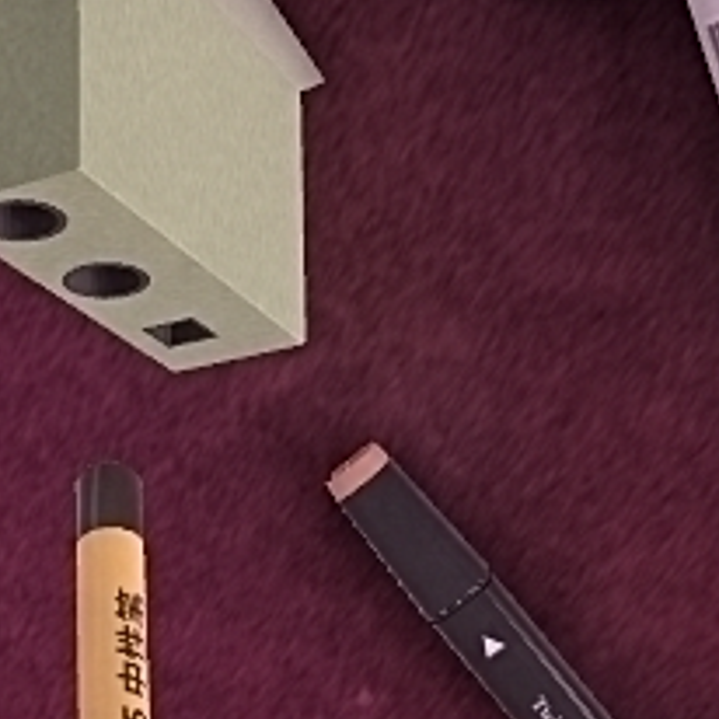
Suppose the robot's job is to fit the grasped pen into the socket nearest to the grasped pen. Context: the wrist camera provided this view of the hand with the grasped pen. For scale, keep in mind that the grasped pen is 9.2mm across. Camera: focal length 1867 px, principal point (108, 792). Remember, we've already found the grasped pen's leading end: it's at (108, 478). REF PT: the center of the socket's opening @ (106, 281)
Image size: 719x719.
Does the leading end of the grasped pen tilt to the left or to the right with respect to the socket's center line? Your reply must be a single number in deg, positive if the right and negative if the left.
-1
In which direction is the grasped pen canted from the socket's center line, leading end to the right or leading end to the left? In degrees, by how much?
1 degree left
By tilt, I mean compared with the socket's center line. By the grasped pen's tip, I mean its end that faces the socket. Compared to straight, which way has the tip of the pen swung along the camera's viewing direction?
Away from the camera
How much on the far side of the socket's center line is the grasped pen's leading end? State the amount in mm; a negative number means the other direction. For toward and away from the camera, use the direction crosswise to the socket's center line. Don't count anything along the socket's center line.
-5.6
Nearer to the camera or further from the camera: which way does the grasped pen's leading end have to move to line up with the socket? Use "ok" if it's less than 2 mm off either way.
Further
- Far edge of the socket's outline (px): (106, 295)
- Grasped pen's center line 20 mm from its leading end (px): (111, 595)
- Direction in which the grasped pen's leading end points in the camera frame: [-0.02, -0.88, 0.47]
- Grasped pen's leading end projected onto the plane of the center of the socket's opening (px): (107, 264)
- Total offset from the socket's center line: 5.6 mm
